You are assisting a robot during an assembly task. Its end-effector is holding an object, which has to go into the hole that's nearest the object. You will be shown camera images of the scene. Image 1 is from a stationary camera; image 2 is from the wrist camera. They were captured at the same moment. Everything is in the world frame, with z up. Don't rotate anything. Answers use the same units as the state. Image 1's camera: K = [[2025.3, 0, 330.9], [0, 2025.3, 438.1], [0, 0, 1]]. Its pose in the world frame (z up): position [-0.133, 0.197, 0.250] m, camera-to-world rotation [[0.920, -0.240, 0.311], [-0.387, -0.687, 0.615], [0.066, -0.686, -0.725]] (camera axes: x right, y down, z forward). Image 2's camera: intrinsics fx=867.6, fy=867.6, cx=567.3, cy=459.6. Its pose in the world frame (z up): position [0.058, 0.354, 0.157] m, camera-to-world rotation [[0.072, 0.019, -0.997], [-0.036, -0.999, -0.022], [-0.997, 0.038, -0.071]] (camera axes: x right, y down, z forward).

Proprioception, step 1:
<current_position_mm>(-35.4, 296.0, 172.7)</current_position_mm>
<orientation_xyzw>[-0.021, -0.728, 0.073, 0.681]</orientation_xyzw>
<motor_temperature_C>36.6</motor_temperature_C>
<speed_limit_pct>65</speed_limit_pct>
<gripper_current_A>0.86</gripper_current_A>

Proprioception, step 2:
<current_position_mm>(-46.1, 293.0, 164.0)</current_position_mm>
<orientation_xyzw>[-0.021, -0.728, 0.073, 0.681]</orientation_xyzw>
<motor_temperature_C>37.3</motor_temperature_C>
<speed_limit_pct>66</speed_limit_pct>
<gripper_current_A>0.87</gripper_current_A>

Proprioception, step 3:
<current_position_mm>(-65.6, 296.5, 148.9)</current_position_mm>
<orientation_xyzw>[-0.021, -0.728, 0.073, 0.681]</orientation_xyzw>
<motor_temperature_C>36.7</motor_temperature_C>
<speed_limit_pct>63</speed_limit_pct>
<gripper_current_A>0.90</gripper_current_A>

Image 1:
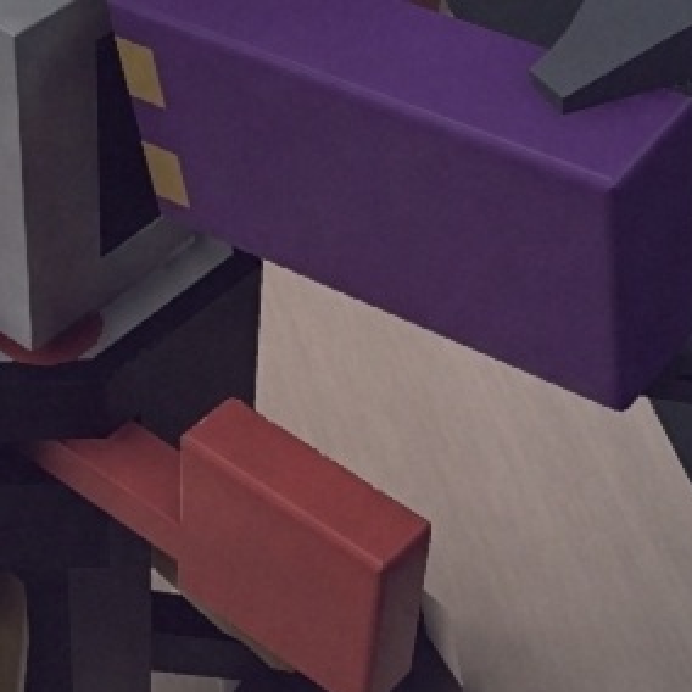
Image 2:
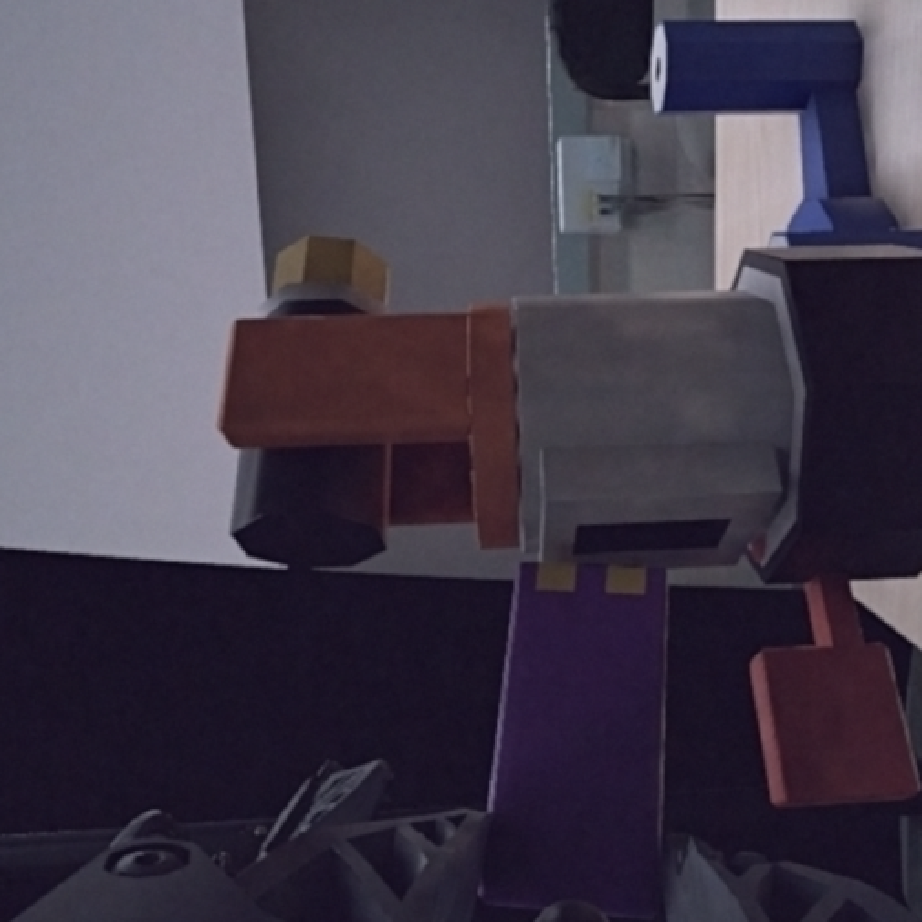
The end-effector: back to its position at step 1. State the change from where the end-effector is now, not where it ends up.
(30.2, -0.5, 23.8)
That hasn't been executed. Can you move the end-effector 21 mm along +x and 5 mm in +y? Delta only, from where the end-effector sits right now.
(21.0, 5.0, 0.0)
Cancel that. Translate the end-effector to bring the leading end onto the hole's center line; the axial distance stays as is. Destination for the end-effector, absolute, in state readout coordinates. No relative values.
(-63.3, 297.7, 139.4)
